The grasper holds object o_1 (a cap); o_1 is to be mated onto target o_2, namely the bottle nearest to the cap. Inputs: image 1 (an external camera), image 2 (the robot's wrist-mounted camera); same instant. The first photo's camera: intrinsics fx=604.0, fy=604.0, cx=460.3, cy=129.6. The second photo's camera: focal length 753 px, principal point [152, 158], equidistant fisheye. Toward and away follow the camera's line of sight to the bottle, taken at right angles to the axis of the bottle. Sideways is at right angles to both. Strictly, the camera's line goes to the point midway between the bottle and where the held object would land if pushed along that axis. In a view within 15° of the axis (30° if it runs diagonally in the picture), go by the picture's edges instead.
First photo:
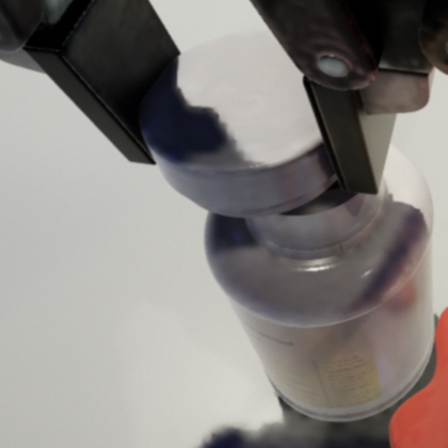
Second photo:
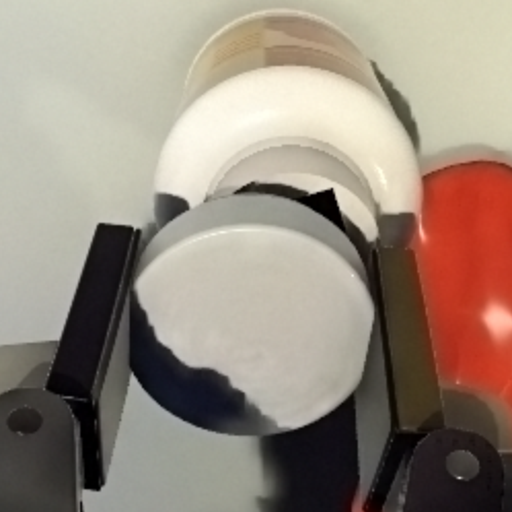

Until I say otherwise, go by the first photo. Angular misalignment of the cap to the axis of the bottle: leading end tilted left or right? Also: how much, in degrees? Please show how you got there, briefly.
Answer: Leading end at [265, 146]
10 mm back along its center line: [255, 112]
If it were straight, that would be at [254, 113]
The difference has a component of 0.9 px right
At about 5.32 px/mm, that's 0.9 / 5.32 = 0.2 mm
Its tail end leans asin(0.2 / 10) = 1° that way, so its leading end points left
Final answer: 1° left
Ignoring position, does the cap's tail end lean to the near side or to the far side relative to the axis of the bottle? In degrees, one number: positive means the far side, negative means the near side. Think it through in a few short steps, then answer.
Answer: Leading end at [265, 146]
10 mm back along its center line: [255, 112]
If it were straight, that would be at [254, 113]
The difference has a component of 0.1 px to the far side
At about 3.48 px/mm, that's 0.1 / 3.48 = 0.0 mm
Its tail end leans asin(0.0 / 10) = 0° that way
Final answer: 0
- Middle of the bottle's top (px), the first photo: [307, 156]
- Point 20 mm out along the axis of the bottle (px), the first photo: [290, 89]
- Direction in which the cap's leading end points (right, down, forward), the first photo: [-0.04, 0.69, 0.72]
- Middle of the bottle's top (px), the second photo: [291, 256]
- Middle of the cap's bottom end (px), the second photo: [250, 290]
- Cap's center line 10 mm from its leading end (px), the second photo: [249, 322]
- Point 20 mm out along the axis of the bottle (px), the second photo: [294, 320]
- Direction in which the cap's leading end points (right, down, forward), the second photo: [0.13, -0.36, 0.92]
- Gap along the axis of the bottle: 6.1 mm
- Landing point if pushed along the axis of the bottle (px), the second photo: [251, 272]
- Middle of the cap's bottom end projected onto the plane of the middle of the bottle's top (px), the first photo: [271, 165]
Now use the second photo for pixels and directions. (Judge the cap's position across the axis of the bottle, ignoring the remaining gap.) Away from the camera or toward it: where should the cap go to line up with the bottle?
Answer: Toward it
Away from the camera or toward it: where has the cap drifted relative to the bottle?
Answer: Away from it
